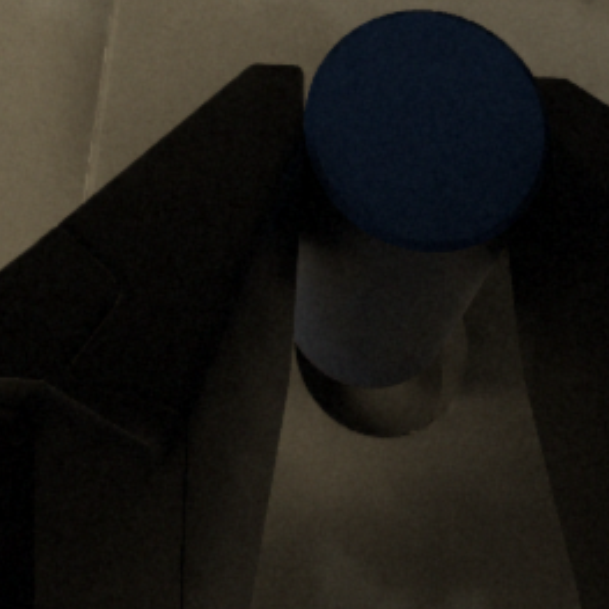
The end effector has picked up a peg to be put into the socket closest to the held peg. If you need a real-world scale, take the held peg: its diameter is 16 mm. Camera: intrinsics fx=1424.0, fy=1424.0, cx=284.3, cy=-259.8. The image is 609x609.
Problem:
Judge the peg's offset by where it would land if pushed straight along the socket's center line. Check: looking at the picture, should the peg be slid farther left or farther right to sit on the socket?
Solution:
Farther right

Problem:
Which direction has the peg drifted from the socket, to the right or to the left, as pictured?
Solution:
It has drifted to the left.

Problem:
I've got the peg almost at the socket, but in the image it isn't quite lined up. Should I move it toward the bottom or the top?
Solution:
bottom

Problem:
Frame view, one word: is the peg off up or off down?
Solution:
up

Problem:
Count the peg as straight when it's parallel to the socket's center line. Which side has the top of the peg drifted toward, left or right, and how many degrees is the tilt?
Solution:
Left, 3°

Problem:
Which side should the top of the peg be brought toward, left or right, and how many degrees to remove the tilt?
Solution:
Right, 3°
